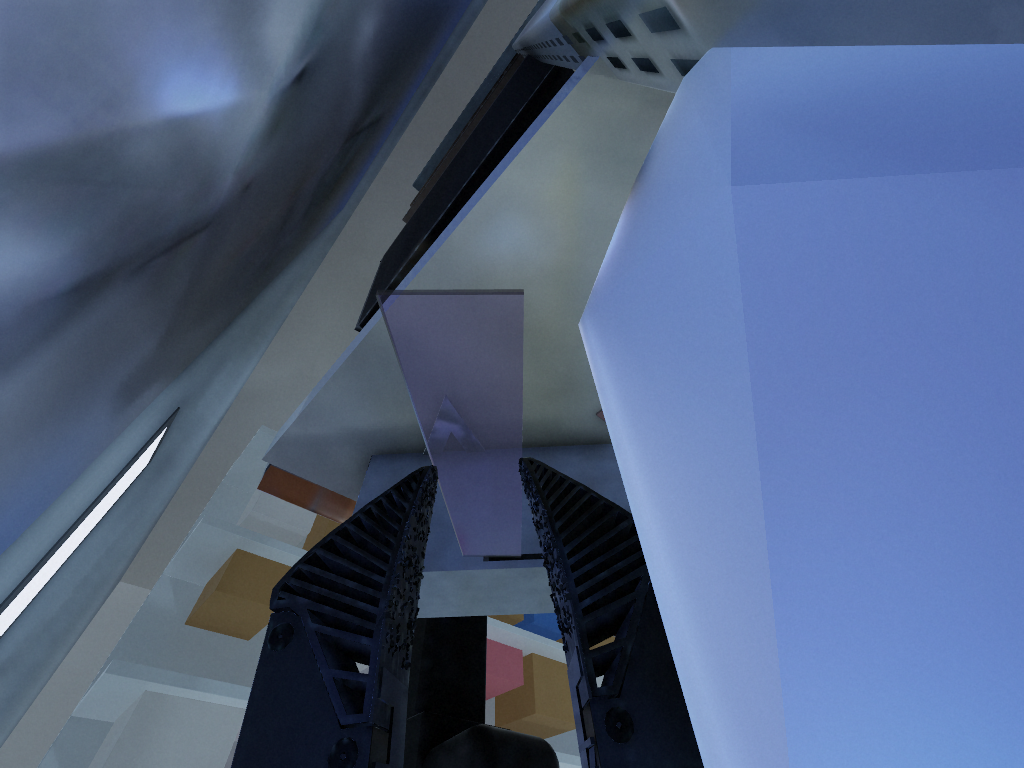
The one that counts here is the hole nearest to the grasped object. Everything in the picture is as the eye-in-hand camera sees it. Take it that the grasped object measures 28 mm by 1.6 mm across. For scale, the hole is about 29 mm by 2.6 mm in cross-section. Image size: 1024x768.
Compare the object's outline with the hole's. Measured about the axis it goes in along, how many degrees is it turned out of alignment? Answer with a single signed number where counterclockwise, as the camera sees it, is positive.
-2 degrees
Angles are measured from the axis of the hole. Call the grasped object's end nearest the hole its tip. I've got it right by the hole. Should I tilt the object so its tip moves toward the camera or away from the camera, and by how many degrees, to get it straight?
Tip toward the camera, 13°
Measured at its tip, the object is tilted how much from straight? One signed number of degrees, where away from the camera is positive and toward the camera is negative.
+13°
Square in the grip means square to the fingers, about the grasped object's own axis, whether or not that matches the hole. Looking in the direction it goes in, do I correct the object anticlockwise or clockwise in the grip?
anticlockwise
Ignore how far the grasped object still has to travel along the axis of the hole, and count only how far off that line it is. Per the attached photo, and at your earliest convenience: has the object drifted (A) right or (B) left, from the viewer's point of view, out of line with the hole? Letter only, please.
B
